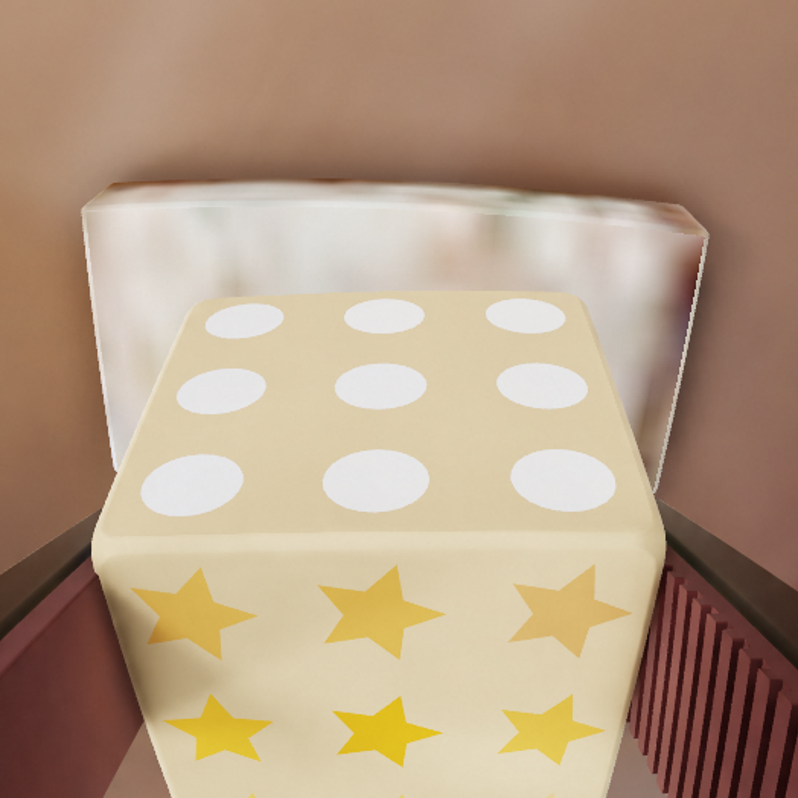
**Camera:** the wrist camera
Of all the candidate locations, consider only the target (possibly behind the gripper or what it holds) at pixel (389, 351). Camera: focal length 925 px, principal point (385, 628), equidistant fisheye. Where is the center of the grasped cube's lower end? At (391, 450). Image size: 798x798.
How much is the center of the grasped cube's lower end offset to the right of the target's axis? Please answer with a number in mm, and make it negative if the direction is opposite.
+1.2
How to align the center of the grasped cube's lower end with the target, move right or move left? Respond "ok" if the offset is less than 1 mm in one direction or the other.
Left
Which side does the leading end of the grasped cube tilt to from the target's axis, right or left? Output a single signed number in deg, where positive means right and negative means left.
-0.6
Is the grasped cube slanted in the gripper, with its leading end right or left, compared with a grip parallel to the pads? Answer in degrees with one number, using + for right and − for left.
+1.2
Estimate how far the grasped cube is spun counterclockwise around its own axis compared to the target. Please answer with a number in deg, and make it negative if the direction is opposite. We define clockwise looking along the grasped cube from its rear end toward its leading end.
+3.4
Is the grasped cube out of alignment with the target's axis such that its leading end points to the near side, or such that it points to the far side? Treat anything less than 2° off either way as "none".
Near side
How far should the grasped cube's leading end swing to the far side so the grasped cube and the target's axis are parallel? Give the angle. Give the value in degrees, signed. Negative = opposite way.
+4.4
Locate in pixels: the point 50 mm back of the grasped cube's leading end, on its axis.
(384, 691)
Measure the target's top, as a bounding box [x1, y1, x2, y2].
[77, 205, 712, 497]
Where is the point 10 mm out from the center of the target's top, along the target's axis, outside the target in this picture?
(388, 372)
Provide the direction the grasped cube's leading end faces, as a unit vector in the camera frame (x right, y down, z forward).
[0.02, -0.71, 0.71]
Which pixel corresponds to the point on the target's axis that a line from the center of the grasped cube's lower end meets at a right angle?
(383, 447)
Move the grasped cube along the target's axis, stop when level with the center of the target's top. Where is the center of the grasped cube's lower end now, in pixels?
(395, 353)
